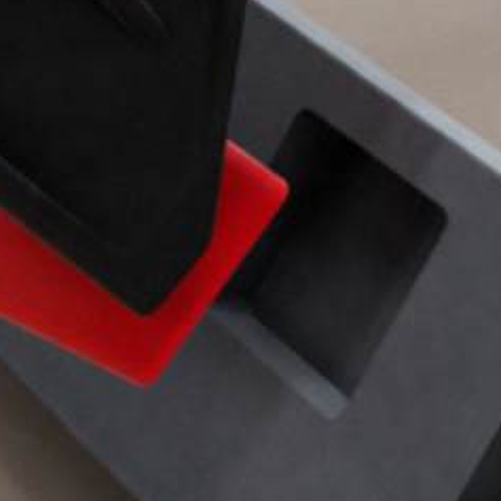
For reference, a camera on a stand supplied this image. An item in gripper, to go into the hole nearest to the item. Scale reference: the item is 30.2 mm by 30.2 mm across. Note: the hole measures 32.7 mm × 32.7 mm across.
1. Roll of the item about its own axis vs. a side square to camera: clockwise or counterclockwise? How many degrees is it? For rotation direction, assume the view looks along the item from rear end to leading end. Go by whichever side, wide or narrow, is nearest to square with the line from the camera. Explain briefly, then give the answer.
Across its leading end, its midline runs from (80, 333) to (223, 136)
Square to the camera, that would run from (87, 338) to (216, 132)
So it's rolled about 5° clockwise
So: Clockwise, 5°
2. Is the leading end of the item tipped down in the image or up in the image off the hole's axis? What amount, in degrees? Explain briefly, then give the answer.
Leading end at (152, 234)
10 mm back along its center line: (101, 204)
If it were straight, that would be at (93, 221)
The difference has a component of 18.4 px up in the image
At about 8.28 px/mm, that's 18.4 / 8.28 = 2.2 mm
Its rear end leans asin(2.2 / 10) = 13° that way, so its leading end points down in the image
So: Down, 13°
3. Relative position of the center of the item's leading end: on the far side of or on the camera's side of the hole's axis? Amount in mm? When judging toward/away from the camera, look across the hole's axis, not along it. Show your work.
Leading end at (152, 234), hole at (318, 259)
Gap along the axis ≈ 31.3 mm
Pushed straight in, it lands at (313, 272)
Its miss has a component of 2.0 px away from the camera
Scale that way ≈ 5.49 px/mm
Offset = 2.0 / 5.49 = 0.4 mm
So: Far side, 0.4 mm
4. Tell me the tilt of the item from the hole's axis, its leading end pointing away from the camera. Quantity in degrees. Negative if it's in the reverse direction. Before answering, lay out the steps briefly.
Leading end at (152, 234)
10 mm back along its center line: (101, 204)
If it were straight, that would be at (93, 221)
The difference has a component of 2.1 px towards the camera
At about 5.69 px/mm, that's 2.1 / 5.69 = 0.4 mm
Its rear end leans asin(0.4 / 10) = 2° that way, so its leading end points away from the camera
So: 2
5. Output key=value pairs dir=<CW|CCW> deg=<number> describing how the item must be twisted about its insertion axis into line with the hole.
dir=CW deg=2
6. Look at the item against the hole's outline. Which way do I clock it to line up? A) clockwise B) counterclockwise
A
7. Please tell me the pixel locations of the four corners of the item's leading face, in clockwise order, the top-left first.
(156, 88), (295, 188), (148, 393), (18, 278)
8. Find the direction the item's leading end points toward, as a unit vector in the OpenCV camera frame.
[0.47, 0.40, 0.79]
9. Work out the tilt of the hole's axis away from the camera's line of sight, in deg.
41°
